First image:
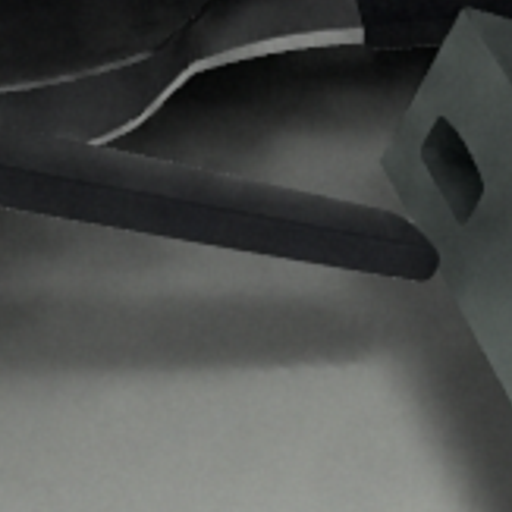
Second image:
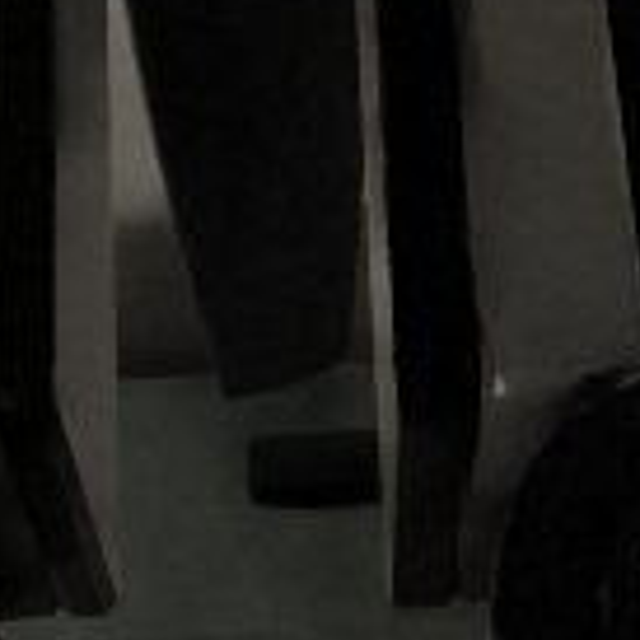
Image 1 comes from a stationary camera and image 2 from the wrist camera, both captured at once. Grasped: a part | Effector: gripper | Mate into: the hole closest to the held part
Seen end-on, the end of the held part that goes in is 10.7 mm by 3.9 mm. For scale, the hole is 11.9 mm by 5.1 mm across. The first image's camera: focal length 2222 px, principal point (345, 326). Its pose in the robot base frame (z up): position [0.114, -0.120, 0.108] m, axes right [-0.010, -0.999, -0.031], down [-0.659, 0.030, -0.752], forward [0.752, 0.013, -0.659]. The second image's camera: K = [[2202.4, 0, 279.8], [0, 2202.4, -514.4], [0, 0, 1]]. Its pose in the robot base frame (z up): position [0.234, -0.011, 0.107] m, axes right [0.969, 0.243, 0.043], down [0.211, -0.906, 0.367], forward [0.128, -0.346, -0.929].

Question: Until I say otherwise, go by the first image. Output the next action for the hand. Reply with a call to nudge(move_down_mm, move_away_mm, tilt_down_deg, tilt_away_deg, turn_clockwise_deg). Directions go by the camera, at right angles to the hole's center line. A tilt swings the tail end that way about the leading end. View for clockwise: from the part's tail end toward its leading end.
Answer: nudge(-7.6, -0.8, 0, 0, 14)
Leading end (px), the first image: (420, 247)
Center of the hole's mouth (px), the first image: (452, 167)
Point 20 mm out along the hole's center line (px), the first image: (256, 120)
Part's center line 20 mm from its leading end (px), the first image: (223, 206)
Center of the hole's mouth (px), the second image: (332, 469)
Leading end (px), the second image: (282, 367)
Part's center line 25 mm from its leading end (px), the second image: (271, 234)
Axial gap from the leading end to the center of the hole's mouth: 0.9 mm
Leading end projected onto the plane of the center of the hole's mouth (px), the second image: (283, 371)
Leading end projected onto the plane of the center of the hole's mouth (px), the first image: (428, 249)

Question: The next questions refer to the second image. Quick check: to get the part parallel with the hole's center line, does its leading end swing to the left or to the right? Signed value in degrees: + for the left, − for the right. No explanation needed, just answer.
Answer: 0.1

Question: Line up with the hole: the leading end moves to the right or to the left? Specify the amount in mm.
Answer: 3.1 mm right

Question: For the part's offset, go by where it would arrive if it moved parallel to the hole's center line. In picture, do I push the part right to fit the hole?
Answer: Yes
